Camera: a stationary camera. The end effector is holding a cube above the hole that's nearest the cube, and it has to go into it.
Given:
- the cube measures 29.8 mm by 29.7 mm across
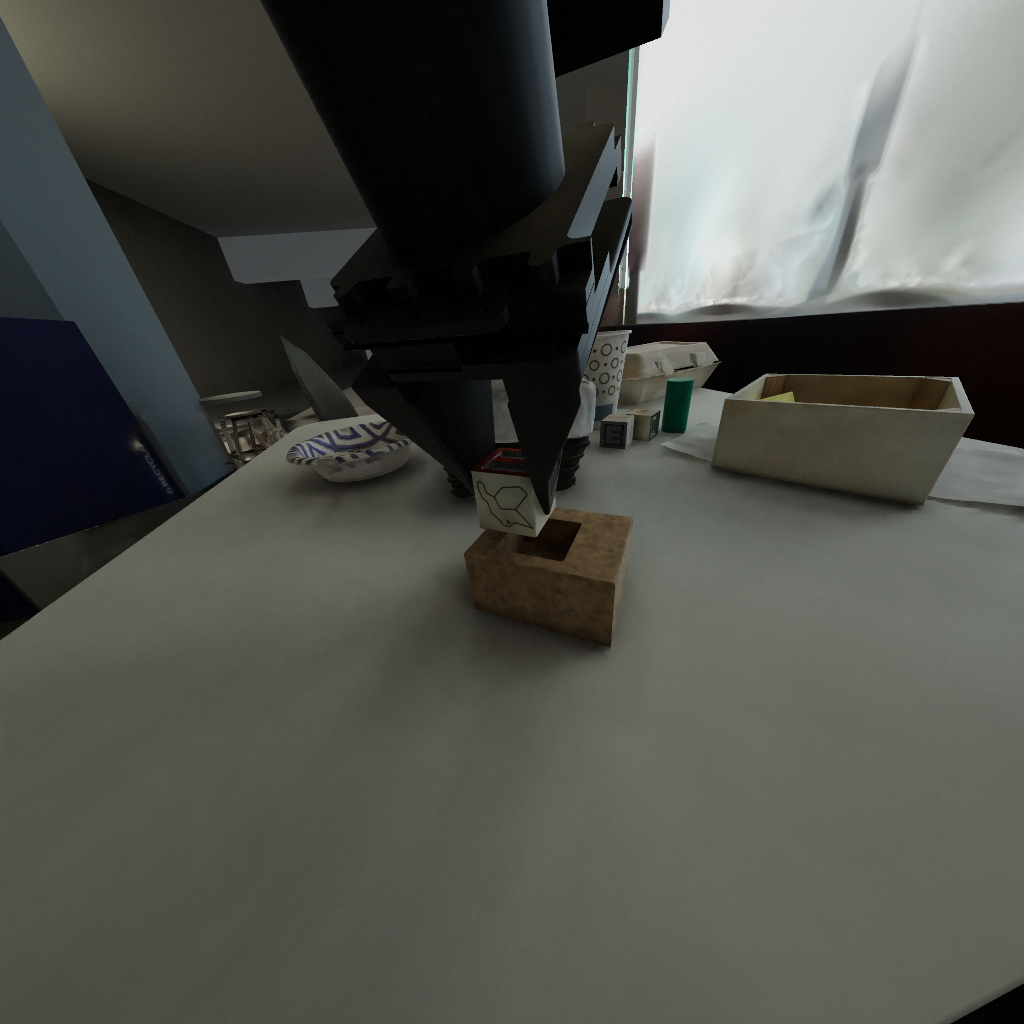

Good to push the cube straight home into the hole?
Not yet. Move the cube 10.0 mm right and 2.7 mm closer to the camera. Then guide it straight in.
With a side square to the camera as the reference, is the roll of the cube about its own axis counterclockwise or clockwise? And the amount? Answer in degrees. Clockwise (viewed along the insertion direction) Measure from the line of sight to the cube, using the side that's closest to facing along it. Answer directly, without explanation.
Clockwise, 26°
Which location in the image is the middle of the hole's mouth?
(540, 535)
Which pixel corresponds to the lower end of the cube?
(518, 517)
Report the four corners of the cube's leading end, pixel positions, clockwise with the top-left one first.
(505, 499), (556, 506), (536, 538), (479, 527)
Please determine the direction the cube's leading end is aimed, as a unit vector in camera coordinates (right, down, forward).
[0.09, 0.86, 0.51]
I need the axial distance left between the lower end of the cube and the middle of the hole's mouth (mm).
10.2 mm
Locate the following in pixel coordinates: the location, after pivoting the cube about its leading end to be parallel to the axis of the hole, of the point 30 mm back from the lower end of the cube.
(513, 461)
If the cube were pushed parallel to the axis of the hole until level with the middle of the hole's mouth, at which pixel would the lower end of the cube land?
(520, 533)
